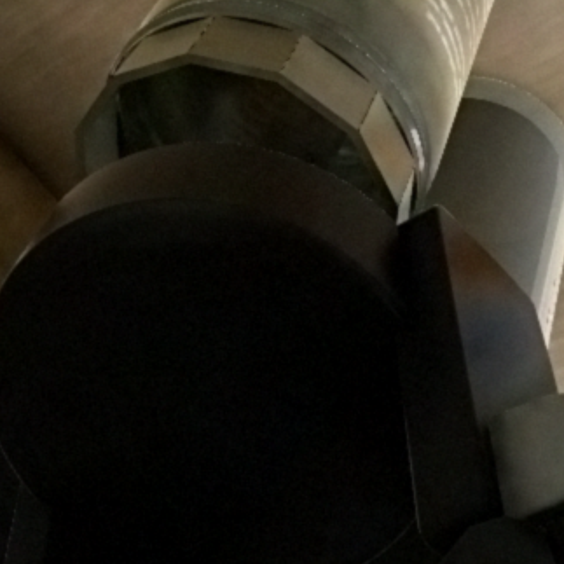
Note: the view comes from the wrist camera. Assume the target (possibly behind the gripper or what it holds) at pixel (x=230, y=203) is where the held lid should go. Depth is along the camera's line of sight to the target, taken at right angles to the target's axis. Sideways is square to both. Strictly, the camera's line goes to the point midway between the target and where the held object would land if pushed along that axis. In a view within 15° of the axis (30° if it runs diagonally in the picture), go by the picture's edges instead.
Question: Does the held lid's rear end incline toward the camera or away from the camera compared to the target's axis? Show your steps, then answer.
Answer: If it were straight, the held lid would be seen about 50° from end-on
It's seen about 38° from end-on
Its rear end leans 50 - 38 = 12° toward the camera, so its leading end points away from the camera
Answer: Toward

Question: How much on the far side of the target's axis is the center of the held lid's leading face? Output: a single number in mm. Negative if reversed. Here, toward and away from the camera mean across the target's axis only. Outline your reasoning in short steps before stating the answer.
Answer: Leading end at x=232, y=339, target at x=230, y=203
Gap along the axis ≈ 19.1 mm
Pushed straight on, it lands at x=283, y=234
Its miss has a component of 2.0 px away from the camera
Scale that way ≈ 5.64 px/mm
Offset = 2.0 / 5.64 = 0.4 mm
Answer: 0.4

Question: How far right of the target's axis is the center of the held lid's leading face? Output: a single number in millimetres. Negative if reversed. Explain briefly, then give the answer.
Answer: Leading end at x=232, y=339, target at x=230, y=203
Gap along the axis ≈ 19.1 mm
Pushed straight on, it lands at x=283, y=234
Its miss has a component of 61.3 px right
Scale that way ≈ 7.74 px/mm
Offset = 61.3 / 7.74 = 7.9 mm
Answer: 7.9

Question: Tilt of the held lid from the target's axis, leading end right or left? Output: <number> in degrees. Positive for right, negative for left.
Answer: -3

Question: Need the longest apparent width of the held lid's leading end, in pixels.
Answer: 441

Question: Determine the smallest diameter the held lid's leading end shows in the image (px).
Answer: 359

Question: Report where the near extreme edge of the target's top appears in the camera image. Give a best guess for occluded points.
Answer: x=292, y=80

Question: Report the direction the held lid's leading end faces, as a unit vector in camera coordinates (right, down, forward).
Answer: [0.15, -0.35, 0.92]
